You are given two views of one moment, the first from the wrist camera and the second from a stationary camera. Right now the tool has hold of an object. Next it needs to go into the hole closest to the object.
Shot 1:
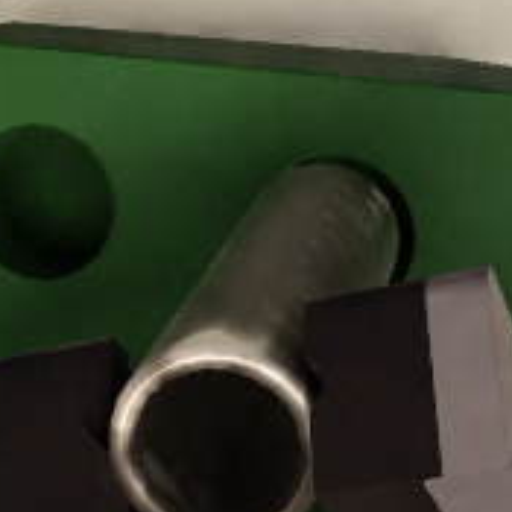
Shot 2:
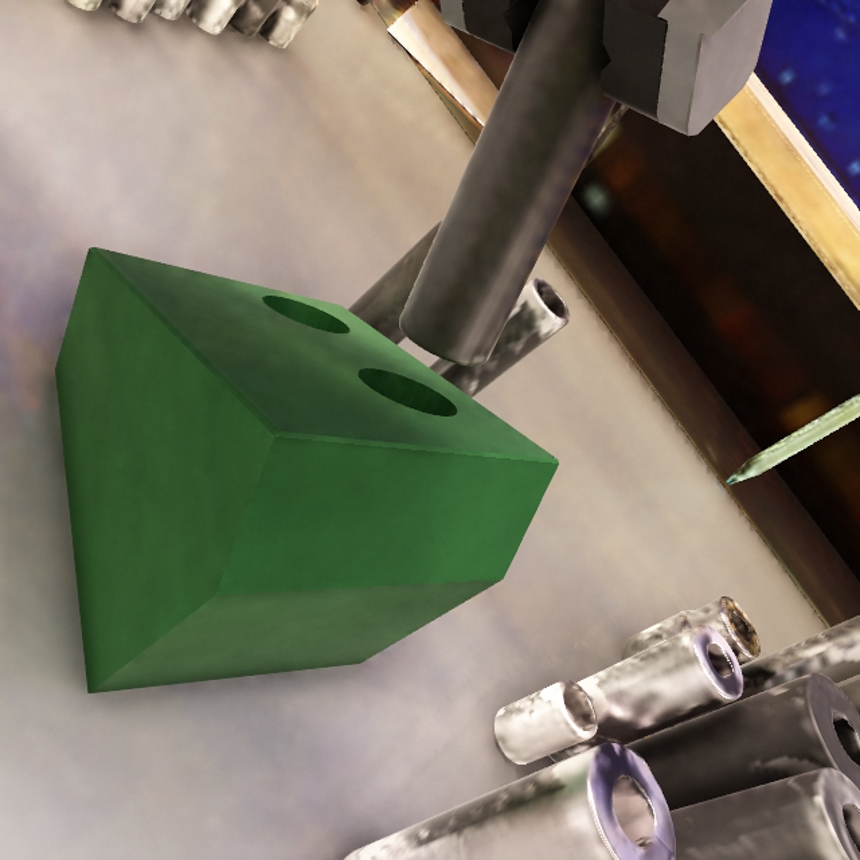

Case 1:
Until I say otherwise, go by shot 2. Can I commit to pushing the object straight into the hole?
Not yet. Swing the object's back end 2° left and 8° away from the camera, pivoting on its leading end. Move the object 2.2 mm left. Then guide it straight in.
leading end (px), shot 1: (323, 236)
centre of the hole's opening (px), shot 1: (335, 235)
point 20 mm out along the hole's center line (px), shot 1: (289, 270)
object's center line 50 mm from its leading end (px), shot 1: (245, 393)
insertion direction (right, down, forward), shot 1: [0.18, -0.18, 0.97]
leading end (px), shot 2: (441, 342)
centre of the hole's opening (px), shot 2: (408, 391)
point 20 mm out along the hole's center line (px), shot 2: (452, 285)
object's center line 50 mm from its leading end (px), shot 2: (577, 52)
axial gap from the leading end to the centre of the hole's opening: 10.2 mm
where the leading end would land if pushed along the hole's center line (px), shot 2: (419, 395)
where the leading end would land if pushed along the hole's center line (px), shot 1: (345, 220)
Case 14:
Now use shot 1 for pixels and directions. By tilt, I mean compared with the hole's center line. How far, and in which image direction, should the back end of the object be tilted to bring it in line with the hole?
7° to the left
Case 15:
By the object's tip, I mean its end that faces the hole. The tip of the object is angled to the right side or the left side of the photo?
It is angled to the left side.
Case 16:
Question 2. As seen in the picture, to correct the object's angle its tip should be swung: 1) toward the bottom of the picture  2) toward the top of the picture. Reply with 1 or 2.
1
